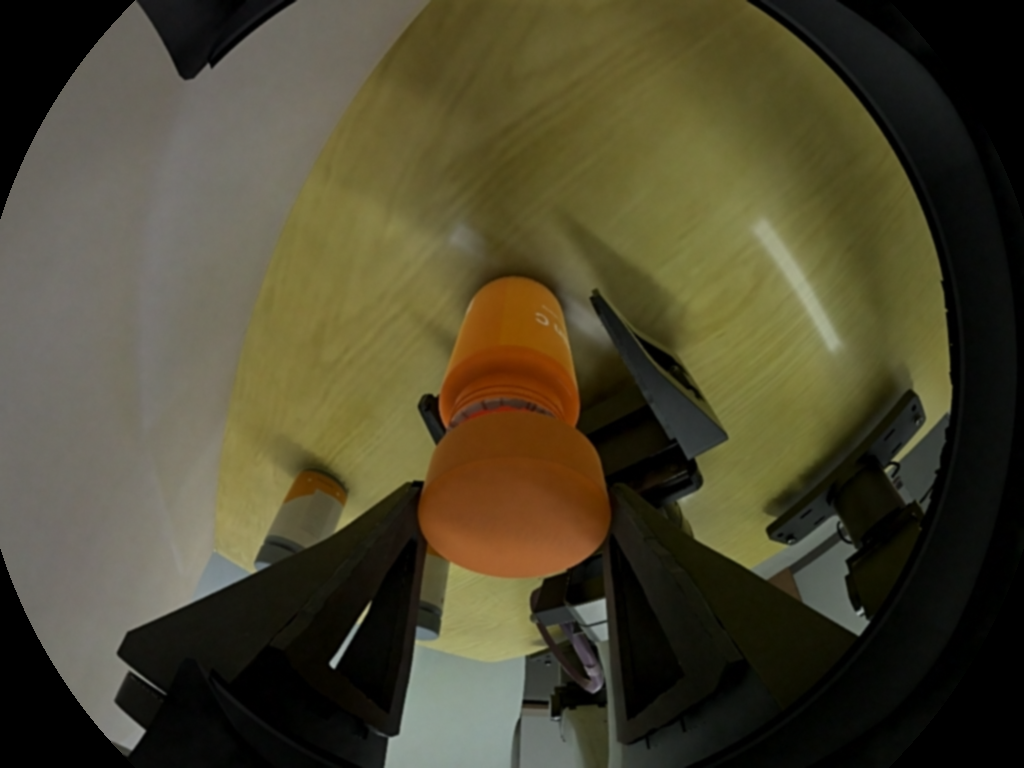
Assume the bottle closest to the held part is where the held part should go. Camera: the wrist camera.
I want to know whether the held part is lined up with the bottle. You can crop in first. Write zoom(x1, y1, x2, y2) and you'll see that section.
zoom(400, 320, 650, 570)
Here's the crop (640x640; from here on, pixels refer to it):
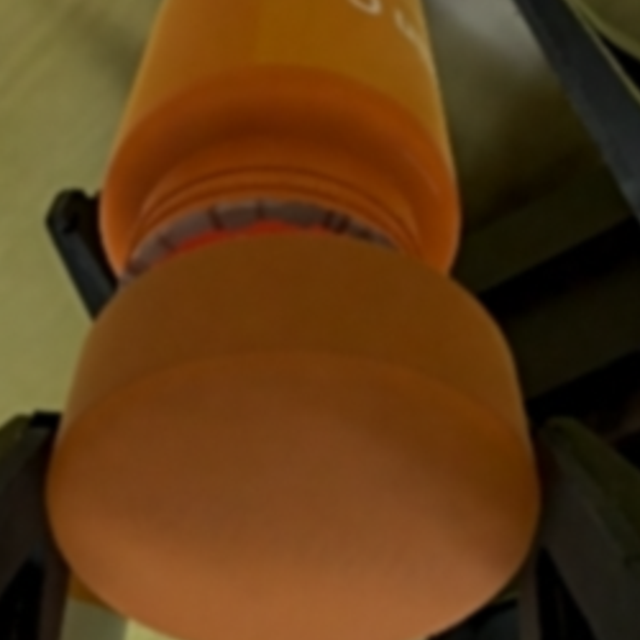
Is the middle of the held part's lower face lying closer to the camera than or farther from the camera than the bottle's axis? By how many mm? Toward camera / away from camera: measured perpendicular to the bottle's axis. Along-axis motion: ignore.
2 mm closer
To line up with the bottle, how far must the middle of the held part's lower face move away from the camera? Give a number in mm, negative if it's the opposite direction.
2
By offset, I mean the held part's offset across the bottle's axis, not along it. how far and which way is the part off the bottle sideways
3 mm right
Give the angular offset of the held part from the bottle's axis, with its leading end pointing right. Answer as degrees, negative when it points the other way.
0
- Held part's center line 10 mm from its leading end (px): [293, 479]
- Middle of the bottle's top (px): [273, 329]
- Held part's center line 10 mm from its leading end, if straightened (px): [292, 485]
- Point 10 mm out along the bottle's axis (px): [269, 388]
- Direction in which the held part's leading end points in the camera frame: [0.02, -0.49, 0.87]
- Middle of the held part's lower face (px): [295, 414]
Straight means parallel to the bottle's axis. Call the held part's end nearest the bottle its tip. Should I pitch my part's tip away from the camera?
No.
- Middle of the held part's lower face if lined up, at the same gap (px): [267, 422]
